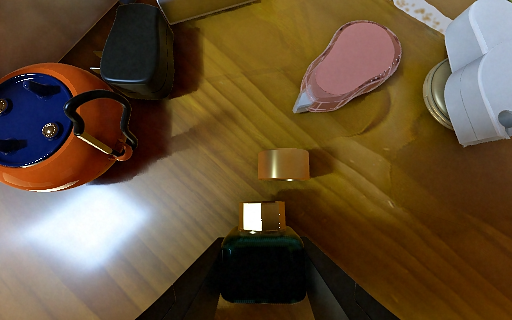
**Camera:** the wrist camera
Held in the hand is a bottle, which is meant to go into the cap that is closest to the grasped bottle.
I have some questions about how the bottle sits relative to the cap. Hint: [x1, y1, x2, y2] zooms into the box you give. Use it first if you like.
[140, 130, 310, 300]
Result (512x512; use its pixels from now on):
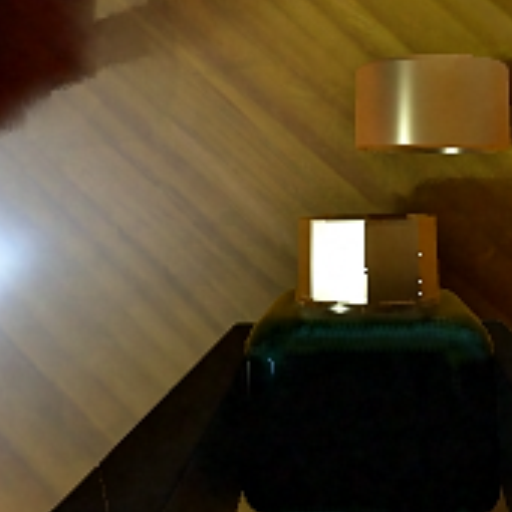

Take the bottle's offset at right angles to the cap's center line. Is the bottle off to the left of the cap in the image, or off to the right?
It's off to the left.

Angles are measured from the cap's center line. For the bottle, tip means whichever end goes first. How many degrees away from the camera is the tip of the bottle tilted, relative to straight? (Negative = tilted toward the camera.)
2.7°

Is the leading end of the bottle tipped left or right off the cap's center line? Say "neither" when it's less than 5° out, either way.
neither

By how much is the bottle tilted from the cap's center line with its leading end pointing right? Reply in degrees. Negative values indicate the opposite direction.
-1.3
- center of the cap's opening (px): [431, 150]
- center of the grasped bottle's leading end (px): [366, 215]
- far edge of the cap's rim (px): [427, 153]
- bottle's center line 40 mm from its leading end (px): [369, 451]
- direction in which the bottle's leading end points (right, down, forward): [-0.01, -0.98, 0.20]
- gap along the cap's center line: 12 mm
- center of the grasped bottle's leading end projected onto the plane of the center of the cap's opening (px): [367, 149]
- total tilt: 3.0°
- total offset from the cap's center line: 14 mm
